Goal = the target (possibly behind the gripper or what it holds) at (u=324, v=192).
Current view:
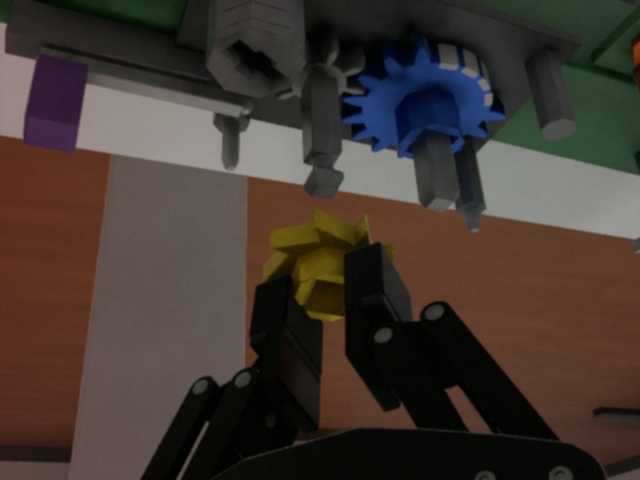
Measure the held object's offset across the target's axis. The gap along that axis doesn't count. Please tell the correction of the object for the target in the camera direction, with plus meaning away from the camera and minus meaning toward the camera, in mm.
-4.7 mm
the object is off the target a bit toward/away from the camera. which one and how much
away, 4.7 mm
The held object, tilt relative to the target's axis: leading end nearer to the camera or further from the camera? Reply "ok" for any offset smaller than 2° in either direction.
Further
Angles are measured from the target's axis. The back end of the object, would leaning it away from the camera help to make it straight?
Yes
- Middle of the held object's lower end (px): (327, 253)
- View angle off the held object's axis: 46.4°
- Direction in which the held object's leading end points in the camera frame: [-0.03, -0.71, 0.70]
